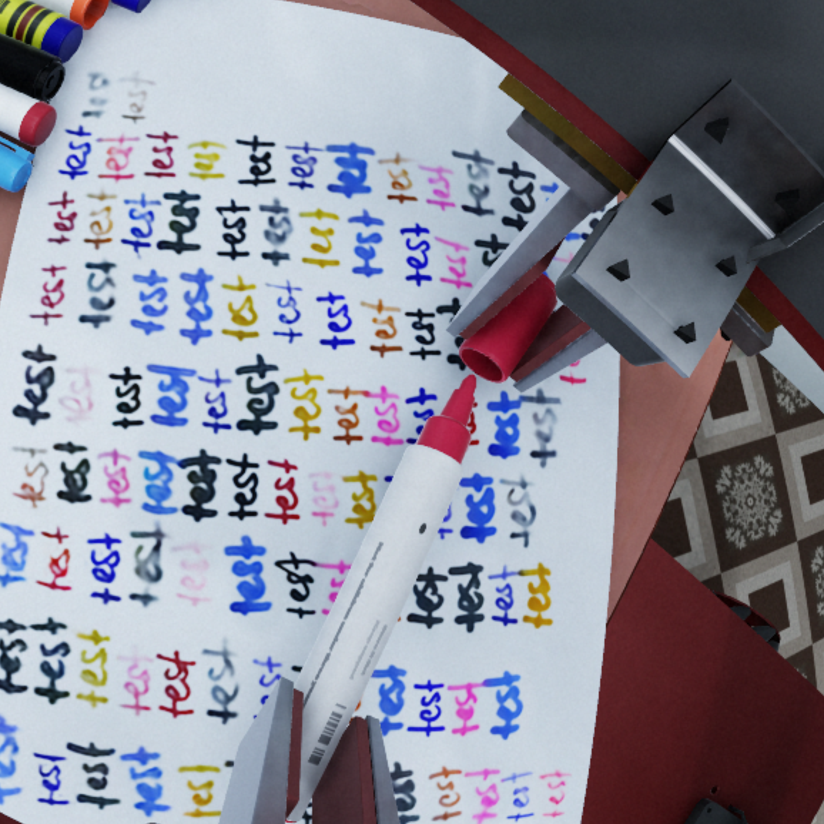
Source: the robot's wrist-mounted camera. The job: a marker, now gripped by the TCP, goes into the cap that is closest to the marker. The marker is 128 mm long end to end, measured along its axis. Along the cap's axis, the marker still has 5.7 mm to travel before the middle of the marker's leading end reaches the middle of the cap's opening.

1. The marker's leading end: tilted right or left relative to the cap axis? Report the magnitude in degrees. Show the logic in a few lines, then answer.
Leading end at (473, 374)
50 mm back along its center line: (400, 537)
If it were straight, that would be at (369, 519)
The difference has a component of 35.0 px right
At about 3.84 px/mm, that's 35.0 / 3.84 = 9.1 mm
Its tail end leans asin(9.1 / 50) = 10° that way, so its leading end points left
Final answer: left, 10 degrees

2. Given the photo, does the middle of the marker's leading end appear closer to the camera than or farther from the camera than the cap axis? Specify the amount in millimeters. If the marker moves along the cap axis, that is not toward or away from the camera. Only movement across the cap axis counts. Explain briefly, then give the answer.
Leading end at (473, 374), cap at (481, 365)
Gap along the axis ≈ 5.7 mm
Pushed straight in, it lands at (484, 358)
Its miss has a component of 6.9 px closer to the camera
Scale that way ≈ 1.42 px/mm
Offset = 6.9 / 1.42 = 4.9 mm
Final answer: closer, 4.9 mm

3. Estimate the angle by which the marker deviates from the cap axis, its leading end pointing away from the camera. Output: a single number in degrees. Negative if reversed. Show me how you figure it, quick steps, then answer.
If it were straight, the marker would be seen about 67° from end-on
It's seen about 67° from end-on
Its tail end leans 67 - 67 = 0°
Final answer: 0
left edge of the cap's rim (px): (461, 351)
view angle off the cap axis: 66 degrees
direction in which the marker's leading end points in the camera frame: [0.43, -0.88, 0.22]
